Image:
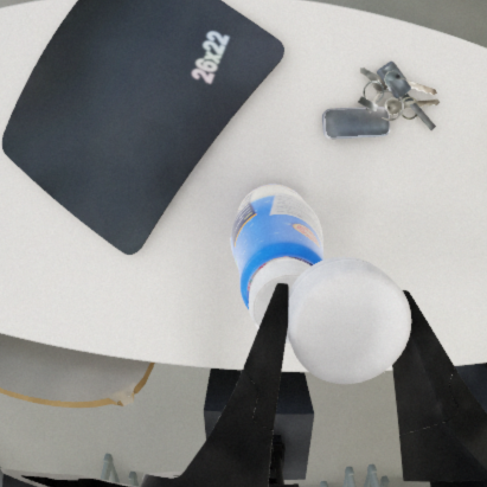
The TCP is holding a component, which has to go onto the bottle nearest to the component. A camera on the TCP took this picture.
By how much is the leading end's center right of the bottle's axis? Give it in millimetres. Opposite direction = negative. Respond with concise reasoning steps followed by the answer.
Leading end at (340, 310), bottle at (290, 309)
Gap along the axis ≈ 20.0 mm
Pushed straight on, it lands at (330, 290)
Its miss has a component of 44.1 px right
Scale that way ≈ 2.41 px/mm
Offset = 44.1 / 2.41 = 18.3 mm
=> +18.3
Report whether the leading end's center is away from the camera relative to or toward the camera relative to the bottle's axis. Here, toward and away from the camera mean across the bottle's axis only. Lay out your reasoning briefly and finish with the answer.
Leading end at (340, 310), bottle at (290, 309)
Gap along the axis ≈ 20.0 mm
Pushed straight on, it lands at (330, 290)
Its miss has a component of 5.5 px toward the camera
Scale that way ≈ 2.19 px/mm
Offset = 5.5 / 2.19 = 2.5 mm
=> toward
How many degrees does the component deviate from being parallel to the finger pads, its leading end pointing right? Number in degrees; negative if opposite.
-1
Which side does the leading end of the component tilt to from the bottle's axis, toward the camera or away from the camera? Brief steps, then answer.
Leading end at (340, 310)
20 mm back along its center line: (354, 331)
If it were straight, that would be at (354, 337)
The difference has a component of 5.5 px toward the camera
At about 2.68 px/mm, that's 5.5 / 2.68 = 2.1 mm
Its rear end leans asin(2.1 / 20) = 6° that way, so its leading end points away from the camera
=> away
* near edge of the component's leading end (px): (323, 258)
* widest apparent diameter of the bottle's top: 78 px
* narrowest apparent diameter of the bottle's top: 70 px
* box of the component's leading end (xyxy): [284, 256, 393, 360]
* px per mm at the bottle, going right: 2.4
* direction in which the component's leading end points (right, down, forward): [-0.20, -0.12, 0.97]
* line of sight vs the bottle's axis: 26°
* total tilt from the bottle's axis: 6°
